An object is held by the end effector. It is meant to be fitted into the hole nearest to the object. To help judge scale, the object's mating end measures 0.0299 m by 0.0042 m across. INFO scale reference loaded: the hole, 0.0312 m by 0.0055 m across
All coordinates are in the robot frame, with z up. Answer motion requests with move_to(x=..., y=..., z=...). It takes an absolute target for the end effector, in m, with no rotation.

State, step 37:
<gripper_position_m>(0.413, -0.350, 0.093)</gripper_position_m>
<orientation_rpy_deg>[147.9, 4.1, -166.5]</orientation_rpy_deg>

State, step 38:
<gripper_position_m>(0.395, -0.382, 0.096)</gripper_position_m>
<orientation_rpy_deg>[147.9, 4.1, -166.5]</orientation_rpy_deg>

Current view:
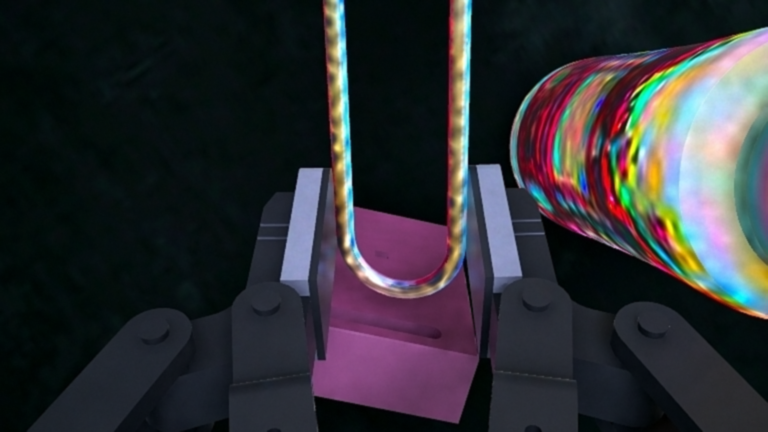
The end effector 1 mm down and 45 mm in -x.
move_to(x=0.350, y=-0.382, z=0.095)
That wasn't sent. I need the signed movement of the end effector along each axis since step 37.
(-0.018, -0.032, 0.003)
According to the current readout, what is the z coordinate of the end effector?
0.096
